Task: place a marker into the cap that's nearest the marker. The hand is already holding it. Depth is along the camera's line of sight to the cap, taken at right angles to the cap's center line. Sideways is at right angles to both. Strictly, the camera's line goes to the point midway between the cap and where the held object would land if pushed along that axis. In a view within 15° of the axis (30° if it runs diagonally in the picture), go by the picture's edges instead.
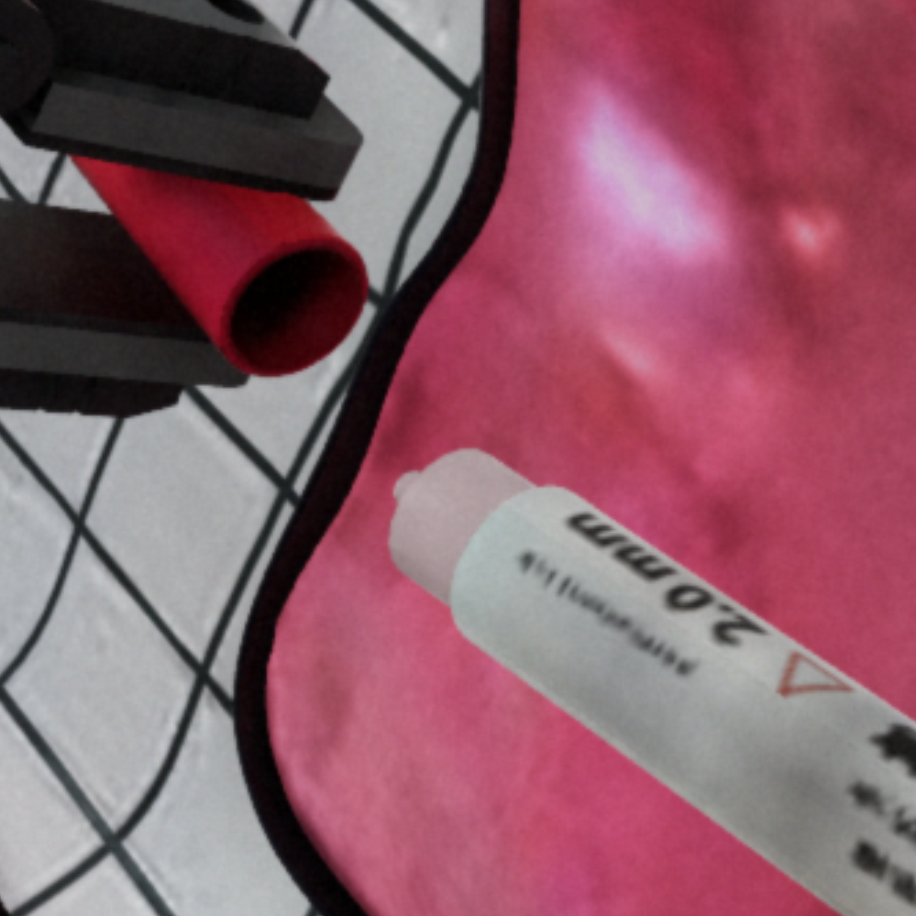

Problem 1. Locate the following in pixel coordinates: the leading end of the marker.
(402, 482)

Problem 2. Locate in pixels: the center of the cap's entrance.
(295, 309)

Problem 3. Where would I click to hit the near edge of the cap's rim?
(261, 270)

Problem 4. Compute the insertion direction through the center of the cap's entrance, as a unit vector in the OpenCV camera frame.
[-0.61, -0.57, 0.56]

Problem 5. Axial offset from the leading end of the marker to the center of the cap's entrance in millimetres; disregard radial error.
32.6 mm

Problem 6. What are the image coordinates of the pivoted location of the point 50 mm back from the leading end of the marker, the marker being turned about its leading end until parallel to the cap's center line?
(734, 858)

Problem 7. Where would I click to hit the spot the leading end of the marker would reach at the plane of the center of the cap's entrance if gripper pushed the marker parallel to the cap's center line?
(226, 282)

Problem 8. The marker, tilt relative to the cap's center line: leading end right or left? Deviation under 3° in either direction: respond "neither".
Left

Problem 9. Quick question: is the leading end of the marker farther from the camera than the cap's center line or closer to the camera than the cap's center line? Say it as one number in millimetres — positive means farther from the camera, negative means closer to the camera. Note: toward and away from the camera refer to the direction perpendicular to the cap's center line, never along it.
-8.7
